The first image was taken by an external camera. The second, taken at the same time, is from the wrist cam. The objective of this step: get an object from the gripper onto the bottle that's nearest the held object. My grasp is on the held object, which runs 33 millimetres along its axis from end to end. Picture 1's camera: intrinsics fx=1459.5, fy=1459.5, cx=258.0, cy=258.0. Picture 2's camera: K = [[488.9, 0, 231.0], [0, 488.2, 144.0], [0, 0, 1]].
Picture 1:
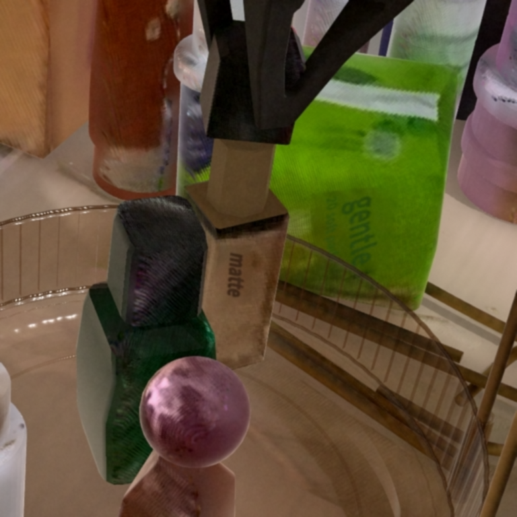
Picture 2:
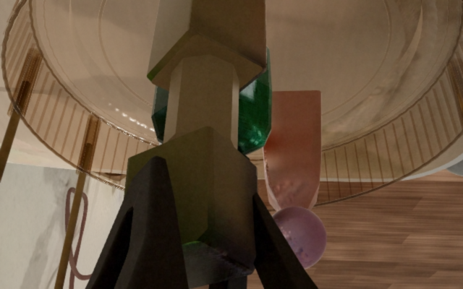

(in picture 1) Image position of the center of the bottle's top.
(246,134)

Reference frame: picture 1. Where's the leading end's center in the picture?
(244,120)

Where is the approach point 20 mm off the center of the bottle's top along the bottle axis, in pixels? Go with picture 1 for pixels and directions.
(253,88)

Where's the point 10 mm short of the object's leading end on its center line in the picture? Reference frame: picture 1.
(249,97)

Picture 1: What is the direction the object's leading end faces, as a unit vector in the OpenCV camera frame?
[-0.19, 0.78, 0.59]

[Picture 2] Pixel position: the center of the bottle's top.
(200,150)

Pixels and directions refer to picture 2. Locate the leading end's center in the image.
(193,164)

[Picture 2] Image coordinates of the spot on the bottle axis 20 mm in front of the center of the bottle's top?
(196,208)

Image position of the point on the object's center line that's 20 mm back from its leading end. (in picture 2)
(190,223)

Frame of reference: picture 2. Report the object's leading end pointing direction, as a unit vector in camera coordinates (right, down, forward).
[-0.01, -0.81, 0.58]

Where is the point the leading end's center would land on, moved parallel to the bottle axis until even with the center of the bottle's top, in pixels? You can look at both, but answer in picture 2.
(194,149)

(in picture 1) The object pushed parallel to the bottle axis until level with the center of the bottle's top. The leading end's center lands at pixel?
(242,132)

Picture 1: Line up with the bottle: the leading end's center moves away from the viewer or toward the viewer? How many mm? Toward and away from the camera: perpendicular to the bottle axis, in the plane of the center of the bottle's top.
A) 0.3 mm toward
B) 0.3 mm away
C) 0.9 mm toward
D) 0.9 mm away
C

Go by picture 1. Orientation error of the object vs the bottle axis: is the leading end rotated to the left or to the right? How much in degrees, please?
3 degrees left

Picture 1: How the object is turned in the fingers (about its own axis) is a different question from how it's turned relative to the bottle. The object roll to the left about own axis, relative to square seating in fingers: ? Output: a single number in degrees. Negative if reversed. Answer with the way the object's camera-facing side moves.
+23

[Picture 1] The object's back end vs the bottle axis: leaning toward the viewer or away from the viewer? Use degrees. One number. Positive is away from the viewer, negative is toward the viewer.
+3

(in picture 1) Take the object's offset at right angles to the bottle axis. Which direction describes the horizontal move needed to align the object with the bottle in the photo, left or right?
Right

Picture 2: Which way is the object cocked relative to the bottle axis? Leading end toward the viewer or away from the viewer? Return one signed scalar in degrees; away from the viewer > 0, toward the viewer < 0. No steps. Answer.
+4
